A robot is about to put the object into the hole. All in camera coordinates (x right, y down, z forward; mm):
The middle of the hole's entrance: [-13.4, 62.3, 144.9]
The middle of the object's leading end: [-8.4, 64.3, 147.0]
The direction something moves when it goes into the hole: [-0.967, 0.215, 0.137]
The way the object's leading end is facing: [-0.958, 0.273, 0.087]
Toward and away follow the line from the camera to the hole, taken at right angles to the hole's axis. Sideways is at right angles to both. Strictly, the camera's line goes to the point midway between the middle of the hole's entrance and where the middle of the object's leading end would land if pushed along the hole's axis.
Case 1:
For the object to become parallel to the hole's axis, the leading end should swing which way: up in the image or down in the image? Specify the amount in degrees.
up, 4 degrees
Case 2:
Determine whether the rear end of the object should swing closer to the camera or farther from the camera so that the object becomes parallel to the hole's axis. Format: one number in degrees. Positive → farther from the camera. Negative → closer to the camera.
-1
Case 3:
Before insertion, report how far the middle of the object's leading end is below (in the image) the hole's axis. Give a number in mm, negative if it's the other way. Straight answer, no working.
1.7
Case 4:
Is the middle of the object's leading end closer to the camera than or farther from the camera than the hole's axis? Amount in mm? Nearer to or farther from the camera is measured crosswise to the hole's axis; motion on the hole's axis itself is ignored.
farther, 3.7 mm
